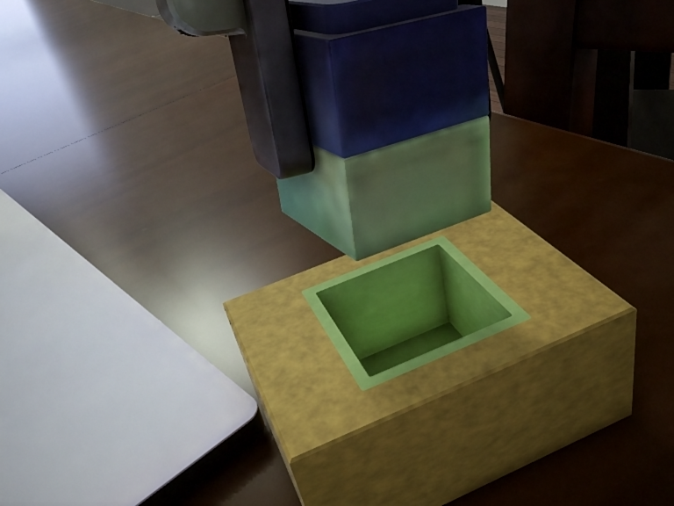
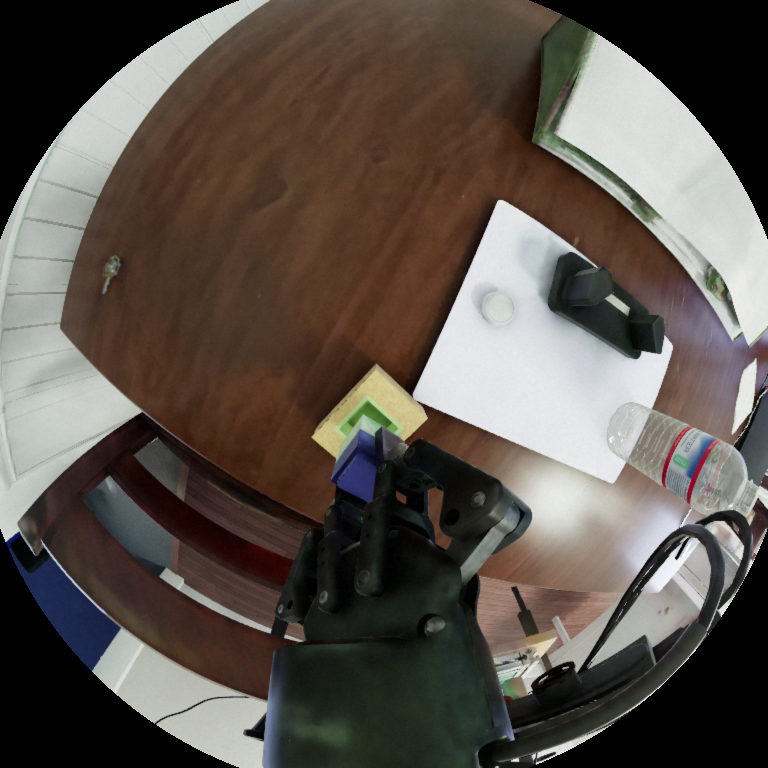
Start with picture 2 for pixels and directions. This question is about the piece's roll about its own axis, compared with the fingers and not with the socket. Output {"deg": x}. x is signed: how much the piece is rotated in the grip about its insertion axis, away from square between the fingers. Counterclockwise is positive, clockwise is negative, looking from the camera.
{"deg": 9}
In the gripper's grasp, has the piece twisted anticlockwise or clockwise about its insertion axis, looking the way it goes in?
Anticlockwise
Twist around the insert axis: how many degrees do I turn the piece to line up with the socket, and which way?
10°, clockwise
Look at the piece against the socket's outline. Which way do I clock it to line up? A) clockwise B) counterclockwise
A
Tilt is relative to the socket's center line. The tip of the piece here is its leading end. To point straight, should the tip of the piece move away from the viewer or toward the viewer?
away
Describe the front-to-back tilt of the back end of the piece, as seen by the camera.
Leaning away from the camera
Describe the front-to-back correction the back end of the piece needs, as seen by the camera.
Leaning toward the camera
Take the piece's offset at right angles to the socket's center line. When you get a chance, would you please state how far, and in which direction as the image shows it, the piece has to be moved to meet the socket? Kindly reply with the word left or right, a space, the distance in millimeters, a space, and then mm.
left 2 mm
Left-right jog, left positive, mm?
2 mm
